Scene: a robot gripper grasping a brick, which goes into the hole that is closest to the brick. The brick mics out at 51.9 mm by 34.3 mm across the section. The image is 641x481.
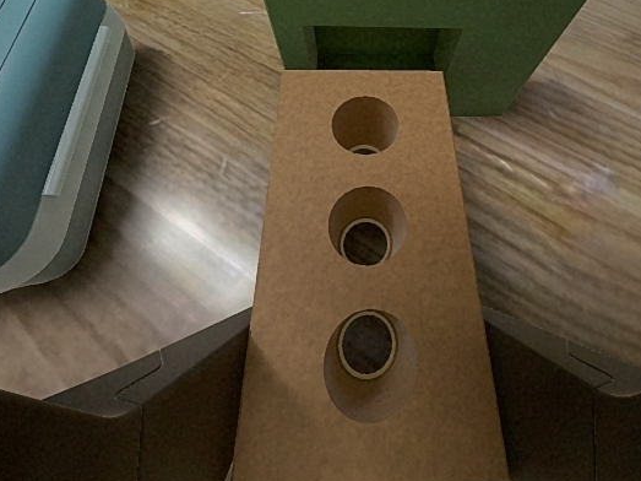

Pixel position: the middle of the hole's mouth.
(381, 63)
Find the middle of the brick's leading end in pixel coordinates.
(363, 98)
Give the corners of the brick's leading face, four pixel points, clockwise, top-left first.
(281, 68), (443, 69), (424, 121), (299, 122)
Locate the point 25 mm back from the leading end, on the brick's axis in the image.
(364, 161)
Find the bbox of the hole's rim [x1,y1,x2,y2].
[302, 25, 463, 92]
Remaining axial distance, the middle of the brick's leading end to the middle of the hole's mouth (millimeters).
14.1 mm
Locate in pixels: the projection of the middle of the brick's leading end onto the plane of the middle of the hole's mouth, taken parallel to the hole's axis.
(362, 69)
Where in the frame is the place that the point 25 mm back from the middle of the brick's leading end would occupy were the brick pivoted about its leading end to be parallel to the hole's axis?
(365, 161)
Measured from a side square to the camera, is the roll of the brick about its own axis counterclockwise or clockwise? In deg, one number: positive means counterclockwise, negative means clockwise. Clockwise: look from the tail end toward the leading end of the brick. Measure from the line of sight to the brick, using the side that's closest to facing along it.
-1.4
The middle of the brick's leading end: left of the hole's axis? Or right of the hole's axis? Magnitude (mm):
left, 7.2 mm
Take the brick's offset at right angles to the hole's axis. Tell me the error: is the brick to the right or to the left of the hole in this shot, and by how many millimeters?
To the left, 7.2 millimeters
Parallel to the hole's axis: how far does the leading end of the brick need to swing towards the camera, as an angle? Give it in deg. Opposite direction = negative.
-1.4
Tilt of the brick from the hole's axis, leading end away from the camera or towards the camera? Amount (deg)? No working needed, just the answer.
towards, 1.4°
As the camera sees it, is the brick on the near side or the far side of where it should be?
the far side
